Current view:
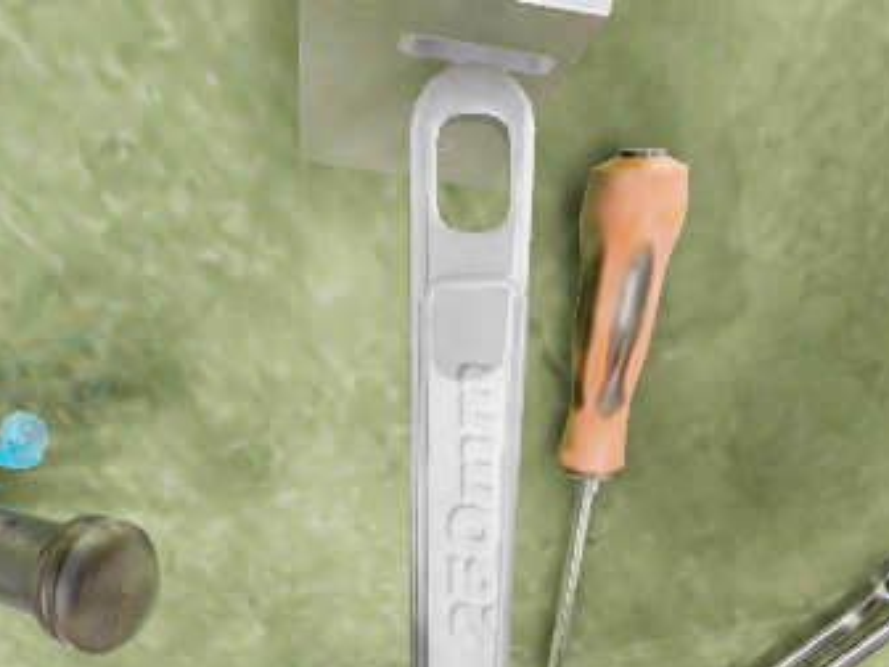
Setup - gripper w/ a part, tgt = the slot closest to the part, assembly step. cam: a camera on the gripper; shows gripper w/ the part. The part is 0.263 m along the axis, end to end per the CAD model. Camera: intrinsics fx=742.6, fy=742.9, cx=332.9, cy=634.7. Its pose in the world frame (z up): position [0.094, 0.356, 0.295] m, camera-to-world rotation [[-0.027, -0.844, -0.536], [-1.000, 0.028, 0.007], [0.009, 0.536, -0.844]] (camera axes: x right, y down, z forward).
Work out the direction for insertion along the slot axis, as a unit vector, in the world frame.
[0.93, -0.15, -0.34]

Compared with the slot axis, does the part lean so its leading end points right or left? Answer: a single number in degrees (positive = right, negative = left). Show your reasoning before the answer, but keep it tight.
Leading end at [472, 66]
50 mm back along its center line: [465, 337]
If it were straight, that would be at [433, 338]
The difference has a component of 30.9 px right
At about 4.9 px/mm, that's 30.9 / 4.9 = 6.3 mm
Its back end leans asin(6.3 / 50) = 7° that way, so its leading end points left
So: -7

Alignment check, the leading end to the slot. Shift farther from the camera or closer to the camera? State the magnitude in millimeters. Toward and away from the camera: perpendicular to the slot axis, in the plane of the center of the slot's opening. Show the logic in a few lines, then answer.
Leading end at [472, 66], slot at [476, 55]
Gap along the axis ≈ 4.2 mm
Pushed straight in, it lands at [475, 41]
Its miss has a component of 13.8 px closer to the camera
Scale that way ≈ 2.96 px/mm
Offset = 13.8 / 2.96 = 4.7 mm
So: farther, 4.7 mm

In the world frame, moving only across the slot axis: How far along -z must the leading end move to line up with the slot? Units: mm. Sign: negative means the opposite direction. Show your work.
Move right ≈ 0.4 mm, along [-0.10, -0.98, 0.15]
Move farther from the camera ≈ 4.7 mm, along [-0.36, -0.11, -0.93]
z: 0.4 × 0.15 + 4.7 × -0.93 = -4.3 mm
So: 4.3

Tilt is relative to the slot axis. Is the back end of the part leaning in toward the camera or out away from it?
toward

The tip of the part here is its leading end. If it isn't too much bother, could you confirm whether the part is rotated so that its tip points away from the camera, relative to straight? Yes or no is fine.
Yes

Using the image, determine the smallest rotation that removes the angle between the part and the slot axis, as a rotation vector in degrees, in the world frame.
[-3, -4, -6]
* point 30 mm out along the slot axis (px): [452, 219]
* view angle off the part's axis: 61 degrees
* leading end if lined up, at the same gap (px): [472, 79]
